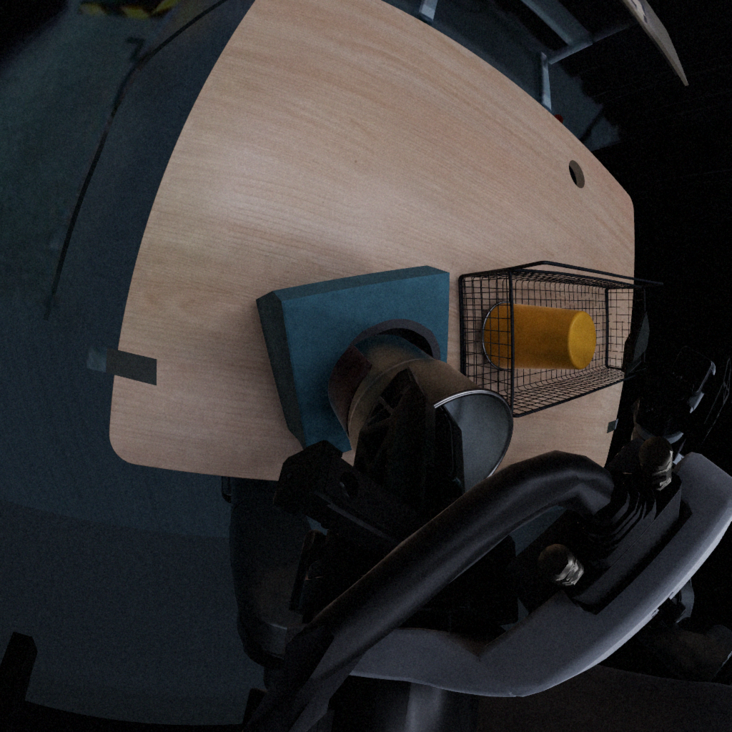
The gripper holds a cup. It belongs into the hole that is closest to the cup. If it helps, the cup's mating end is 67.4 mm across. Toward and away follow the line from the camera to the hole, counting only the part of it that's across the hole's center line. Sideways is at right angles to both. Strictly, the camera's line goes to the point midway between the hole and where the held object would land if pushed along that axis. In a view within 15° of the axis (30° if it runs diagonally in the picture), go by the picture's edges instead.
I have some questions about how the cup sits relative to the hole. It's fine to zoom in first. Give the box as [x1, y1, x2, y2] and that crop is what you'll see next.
[230, 240, 500, 510]
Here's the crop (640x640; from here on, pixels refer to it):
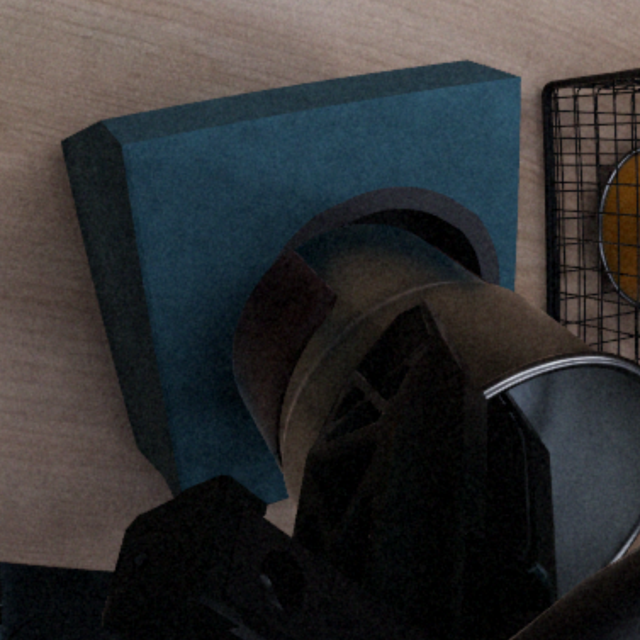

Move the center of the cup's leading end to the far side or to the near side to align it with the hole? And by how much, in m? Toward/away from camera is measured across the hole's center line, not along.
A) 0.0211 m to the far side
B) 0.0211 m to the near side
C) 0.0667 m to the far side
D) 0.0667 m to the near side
A

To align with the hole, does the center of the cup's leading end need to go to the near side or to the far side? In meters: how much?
0.0211 m to the far side

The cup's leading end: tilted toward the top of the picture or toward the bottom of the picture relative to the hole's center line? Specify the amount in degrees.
2° up

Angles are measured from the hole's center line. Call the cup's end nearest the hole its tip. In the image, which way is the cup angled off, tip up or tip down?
Tip up

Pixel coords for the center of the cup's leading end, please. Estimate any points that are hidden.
(347, 333)

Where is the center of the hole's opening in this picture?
(382, 320)

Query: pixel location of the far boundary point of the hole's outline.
(444, 379)

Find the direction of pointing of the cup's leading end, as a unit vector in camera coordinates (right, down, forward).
[-0.39, -0.43, 0.82]

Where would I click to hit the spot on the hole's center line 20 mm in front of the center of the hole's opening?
(415, 350)

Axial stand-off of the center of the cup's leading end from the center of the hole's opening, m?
0.0189 m

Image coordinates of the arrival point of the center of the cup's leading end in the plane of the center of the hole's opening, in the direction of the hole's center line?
(318, 304)
